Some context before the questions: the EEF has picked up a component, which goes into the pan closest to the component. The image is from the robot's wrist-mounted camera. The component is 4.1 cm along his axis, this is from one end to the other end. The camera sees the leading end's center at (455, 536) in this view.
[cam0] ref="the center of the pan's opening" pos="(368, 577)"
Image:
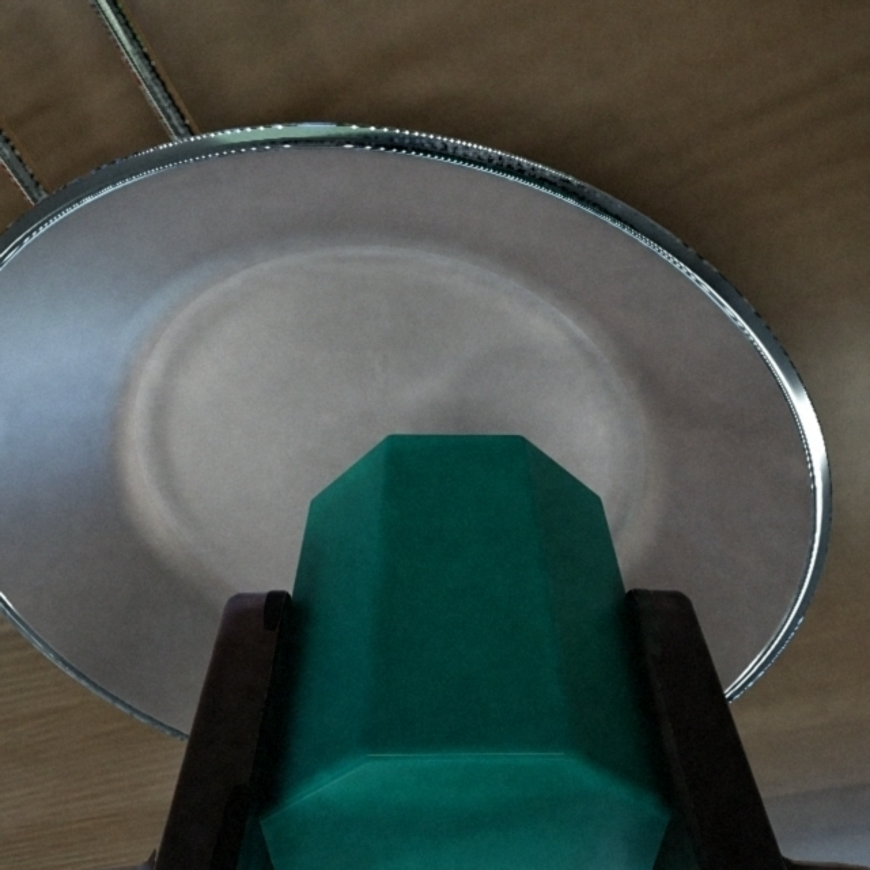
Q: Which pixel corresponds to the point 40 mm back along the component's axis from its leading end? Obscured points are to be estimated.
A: (464, 847)
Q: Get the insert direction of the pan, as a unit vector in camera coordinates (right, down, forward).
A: [0.09, -0.60, 0.80]
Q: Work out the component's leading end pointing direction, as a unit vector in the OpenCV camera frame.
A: [0.00, -0.62, 0.79]
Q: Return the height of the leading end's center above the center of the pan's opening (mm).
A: 6.6 mm
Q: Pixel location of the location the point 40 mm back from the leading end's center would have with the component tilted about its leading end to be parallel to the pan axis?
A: (427, 842)
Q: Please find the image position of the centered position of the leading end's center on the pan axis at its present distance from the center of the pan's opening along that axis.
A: (361, 609)
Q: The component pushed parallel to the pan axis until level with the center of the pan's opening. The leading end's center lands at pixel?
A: (457, 504)
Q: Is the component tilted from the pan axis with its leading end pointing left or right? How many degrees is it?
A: Left, 5°
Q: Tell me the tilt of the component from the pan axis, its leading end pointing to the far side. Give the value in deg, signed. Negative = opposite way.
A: -1
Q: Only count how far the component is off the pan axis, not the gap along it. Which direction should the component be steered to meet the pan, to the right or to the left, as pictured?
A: It should be steered to the left.
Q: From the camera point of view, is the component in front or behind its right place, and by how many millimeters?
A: In front, 18.4 mm
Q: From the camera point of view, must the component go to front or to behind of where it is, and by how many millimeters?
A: To behind, 18.4 mm
